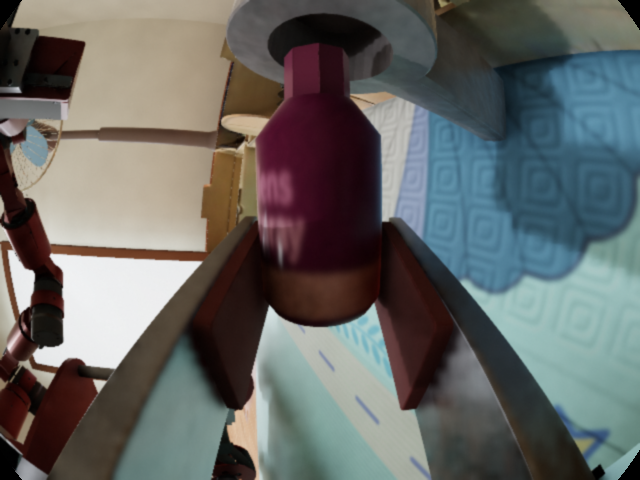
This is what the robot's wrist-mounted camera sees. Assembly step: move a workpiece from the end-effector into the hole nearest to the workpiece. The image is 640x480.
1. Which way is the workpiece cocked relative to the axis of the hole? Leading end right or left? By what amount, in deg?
Left, 8 degrees
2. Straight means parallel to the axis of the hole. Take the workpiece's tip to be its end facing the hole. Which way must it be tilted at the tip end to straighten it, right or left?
right
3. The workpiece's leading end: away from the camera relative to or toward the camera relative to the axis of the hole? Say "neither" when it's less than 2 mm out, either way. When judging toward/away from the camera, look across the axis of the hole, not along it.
neither
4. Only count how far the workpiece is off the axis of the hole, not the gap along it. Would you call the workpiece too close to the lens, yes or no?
Yes
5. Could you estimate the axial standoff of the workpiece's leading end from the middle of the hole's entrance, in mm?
2 mm
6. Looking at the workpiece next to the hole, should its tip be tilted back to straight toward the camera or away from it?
Its tip should be tilted back away from the camera.
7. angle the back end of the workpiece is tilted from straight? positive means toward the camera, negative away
-7°
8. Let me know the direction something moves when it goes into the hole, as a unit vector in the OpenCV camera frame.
[0.11, -0.99, -0.13]
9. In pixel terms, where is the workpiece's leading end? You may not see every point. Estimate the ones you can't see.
(316, 56)
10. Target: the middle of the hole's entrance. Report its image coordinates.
(329, 53)
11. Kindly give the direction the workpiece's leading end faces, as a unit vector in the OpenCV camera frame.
[-0.02, -0.97, -0.25]
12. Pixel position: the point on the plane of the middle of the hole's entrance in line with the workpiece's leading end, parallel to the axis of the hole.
(317, 49)
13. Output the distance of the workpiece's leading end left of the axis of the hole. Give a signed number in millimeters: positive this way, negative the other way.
+3
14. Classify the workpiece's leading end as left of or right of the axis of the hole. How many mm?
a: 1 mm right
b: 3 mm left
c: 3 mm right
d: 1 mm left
b
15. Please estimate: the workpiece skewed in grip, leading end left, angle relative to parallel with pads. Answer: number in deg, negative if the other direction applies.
+2
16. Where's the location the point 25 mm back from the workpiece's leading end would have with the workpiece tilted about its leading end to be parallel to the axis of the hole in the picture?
(304, 148)
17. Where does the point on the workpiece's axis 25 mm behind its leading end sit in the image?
(319, 151)
